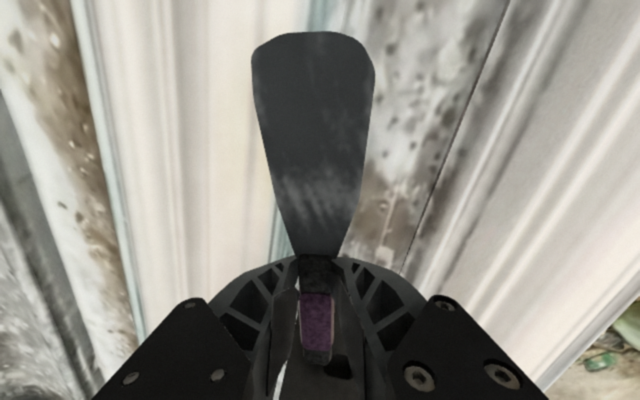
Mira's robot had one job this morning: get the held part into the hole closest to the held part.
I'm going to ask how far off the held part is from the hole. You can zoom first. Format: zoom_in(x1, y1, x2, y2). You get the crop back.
zoom_in(240, 260, 380, 400)
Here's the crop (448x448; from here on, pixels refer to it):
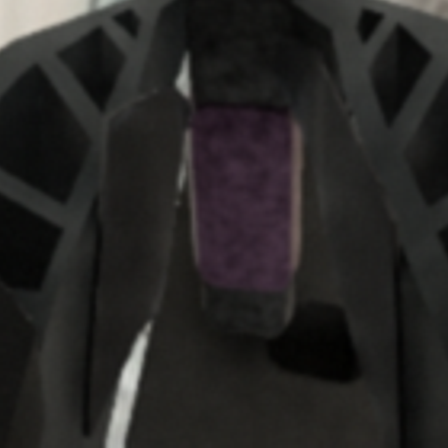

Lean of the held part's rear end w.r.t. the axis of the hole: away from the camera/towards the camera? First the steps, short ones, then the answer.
Leading end at (248, 311)
50 mm back along its center line: (245, 129)
If it were straight, that would be at (290, 129)
The difference has a component of 12.9 px towards the camera
At about 4.45 px/mm, that's 12.9 / 4.45 = 2.9 mm
Its rear end leans asin(2.9 / 50) = 3° that way, so its leading end points away from the camera
Final answer: towards

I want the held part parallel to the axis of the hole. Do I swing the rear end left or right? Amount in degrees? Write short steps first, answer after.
Leading end at (248, 311)
50 mm back along its center line: (245, 129)
If it were straight, that would be at (290, 129)
The difference has a component of 42.5 px left
At about 5.72 px/mm, that's 42.5 / 5.72 = 7.4 mm
Its rear end leans asin(7.4 / 50) = 9° that way, so its leading end points right
Final answer: right, 9°

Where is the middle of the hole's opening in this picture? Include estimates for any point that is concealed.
(315, 337)

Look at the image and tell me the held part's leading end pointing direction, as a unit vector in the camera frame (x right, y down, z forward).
[0.01, 0.92, 0.39]

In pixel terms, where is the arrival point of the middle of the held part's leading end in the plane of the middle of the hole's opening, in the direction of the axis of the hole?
(246, 321)

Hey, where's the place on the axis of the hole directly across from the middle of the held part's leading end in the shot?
(318, 327)
